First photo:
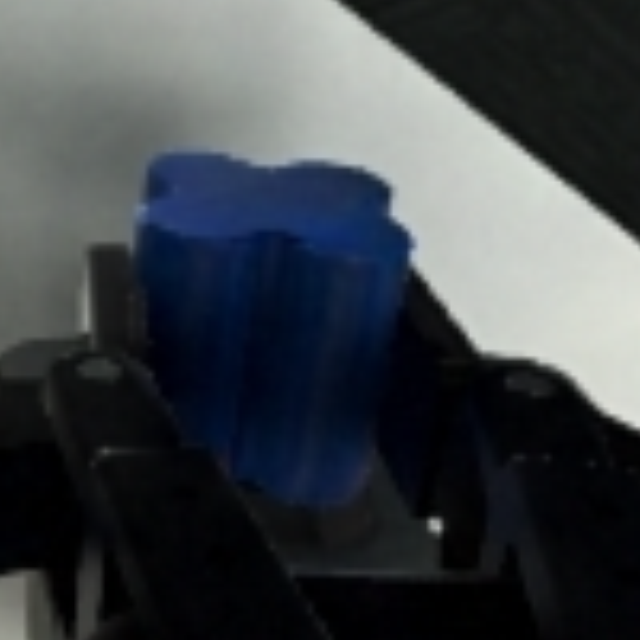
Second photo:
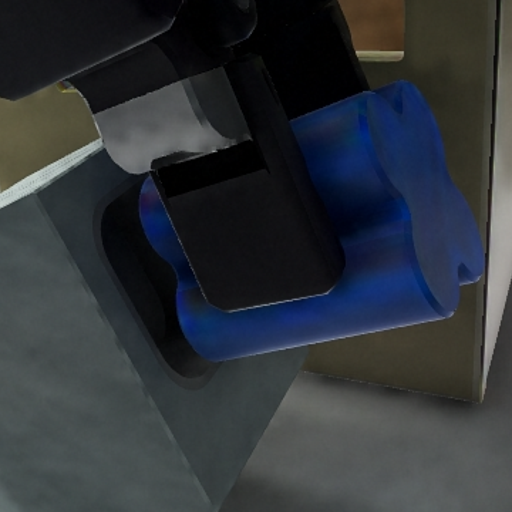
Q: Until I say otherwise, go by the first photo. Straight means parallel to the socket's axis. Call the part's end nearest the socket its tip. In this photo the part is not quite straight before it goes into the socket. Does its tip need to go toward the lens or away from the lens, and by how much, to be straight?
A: Away from the lens, 4°
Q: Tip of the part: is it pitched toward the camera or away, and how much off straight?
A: Toward, 4°
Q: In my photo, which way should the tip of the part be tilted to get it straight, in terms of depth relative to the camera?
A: Away from the camera
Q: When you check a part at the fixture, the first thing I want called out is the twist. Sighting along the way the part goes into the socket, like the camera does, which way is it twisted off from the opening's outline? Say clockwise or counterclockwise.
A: clockwise
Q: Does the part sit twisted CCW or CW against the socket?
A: It sits twisted 10° CW.
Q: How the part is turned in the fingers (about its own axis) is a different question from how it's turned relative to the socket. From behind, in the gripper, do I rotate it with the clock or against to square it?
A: against
